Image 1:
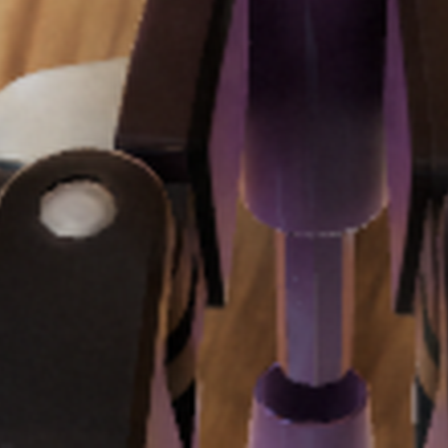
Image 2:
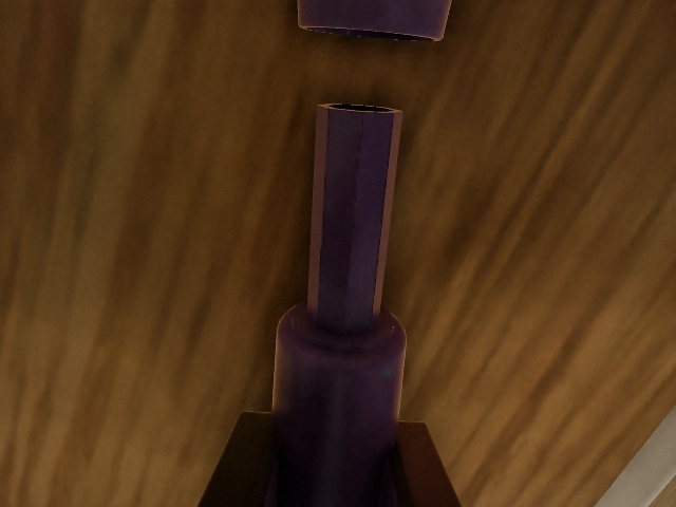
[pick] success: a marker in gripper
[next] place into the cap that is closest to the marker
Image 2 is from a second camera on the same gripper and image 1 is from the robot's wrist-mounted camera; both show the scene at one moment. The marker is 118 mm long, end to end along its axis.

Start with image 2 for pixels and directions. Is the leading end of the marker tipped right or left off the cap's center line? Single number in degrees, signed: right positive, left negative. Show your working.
Leading end at x=360, y=107
50 mm back along its center line: x=330, y=466
If it were straight, that would be at x=324, y=461
The difference has a component of 6.7 px right
At about 6.83 px/mm, that's 6.7 / 6.83 = 1.0 mm
Its rear end leans asin(1.0 / 50) = 1° that way, so its leading end points left
Answer: -1
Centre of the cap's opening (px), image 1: x=311, y=390
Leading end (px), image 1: x=314, y=362
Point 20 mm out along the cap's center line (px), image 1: x=314, y=276
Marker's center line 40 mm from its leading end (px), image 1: x=315, y=95
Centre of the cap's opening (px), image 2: x=369, y=34
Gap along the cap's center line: 7.1 mm
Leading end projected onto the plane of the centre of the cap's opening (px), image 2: x=367, y=33
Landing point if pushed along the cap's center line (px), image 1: x=313, y=400

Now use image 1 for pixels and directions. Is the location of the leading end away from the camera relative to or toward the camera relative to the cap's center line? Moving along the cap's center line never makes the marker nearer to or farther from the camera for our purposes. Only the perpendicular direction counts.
Toward

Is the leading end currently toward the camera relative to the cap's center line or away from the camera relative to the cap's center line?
Toward
